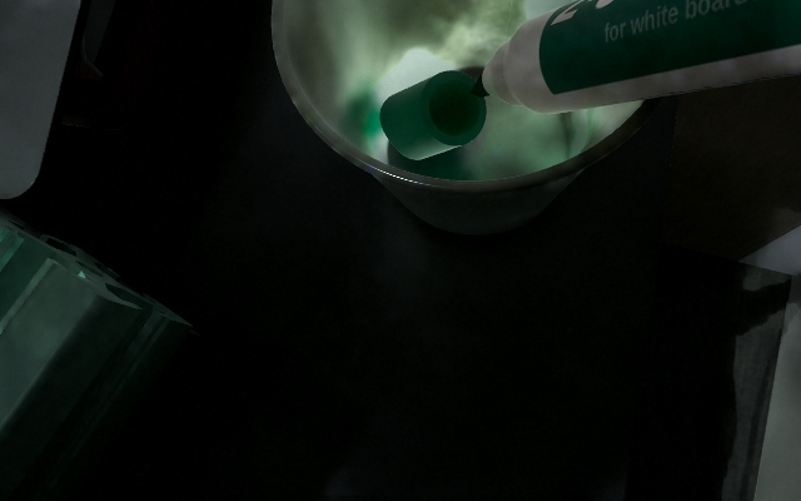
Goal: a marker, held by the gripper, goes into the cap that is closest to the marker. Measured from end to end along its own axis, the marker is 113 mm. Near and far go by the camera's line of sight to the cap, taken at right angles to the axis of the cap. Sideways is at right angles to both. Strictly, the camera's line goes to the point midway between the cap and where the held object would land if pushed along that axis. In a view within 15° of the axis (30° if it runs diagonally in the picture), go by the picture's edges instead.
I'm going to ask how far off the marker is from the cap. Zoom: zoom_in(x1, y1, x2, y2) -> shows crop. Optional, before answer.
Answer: zoom_in(390, 0, 610, 220)
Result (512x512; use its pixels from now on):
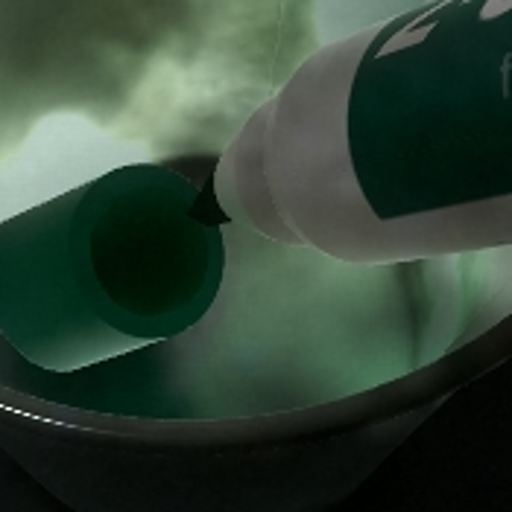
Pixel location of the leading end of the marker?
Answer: (204,201)
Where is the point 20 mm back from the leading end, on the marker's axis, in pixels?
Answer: (345,164)
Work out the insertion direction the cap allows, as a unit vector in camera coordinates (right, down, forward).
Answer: [-0.39, -0.04, 0.92]
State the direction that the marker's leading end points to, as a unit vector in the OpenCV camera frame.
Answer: [-0.42, -0.09, 0.90]
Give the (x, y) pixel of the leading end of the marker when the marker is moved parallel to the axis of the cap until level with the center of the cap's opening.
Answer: (158,219)
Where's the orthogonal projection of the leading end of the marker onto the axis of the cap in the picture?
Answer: (196,234)
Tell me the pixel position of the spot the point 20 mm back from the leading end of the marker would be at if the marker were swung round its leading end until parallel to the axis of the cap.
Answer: (336,149)
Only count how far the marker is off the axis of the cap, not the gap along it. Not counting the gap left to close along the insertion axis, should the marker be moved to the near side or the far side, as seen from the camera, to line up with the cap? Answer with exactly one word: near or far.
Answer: near
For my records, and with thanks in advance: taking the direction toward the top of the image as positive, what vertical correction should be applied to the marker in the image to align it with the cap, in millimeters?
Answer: -2 mm
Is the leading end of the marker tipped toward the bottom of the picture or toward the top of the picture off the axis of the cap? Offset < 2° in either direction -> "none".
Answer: up
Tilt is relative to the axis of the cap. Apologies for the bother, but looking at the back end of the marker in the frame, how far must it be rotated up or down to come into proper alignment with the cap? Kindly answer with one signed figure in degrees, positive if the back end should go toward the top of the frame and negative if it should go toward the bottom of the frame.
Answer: +3.6°
